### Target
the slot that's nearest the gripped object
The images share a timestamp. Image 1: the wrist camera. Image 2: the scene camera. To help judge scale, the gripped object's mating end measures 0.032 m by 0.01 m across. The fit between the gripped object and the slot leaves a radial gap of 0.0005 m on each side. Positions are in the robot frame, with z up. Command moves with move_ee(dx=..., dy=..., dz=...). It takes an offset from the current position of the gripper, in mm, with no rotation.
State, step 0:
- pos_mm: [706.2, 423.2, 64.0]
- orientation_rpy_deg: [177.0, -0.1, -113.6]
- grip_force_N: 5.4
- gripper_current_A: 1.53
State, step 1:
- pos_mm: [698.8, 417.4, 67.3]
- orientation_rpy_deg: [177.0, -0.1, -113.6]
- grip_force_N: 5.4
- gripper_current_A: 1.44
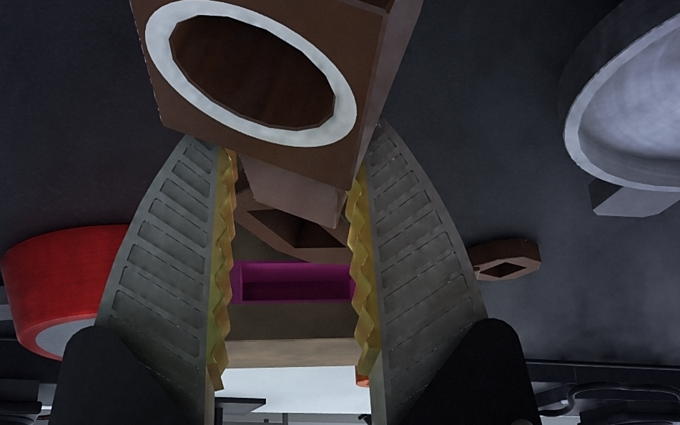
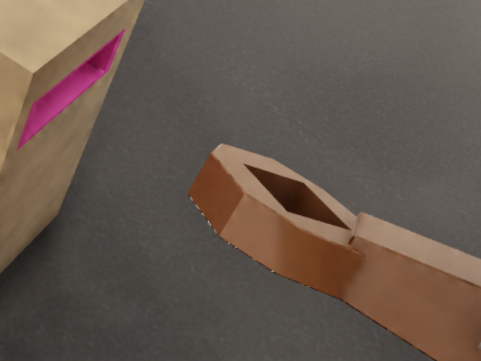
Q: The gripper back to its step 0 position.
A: move_ee(dx=7.4, dy=5.8, dz=-3.3)
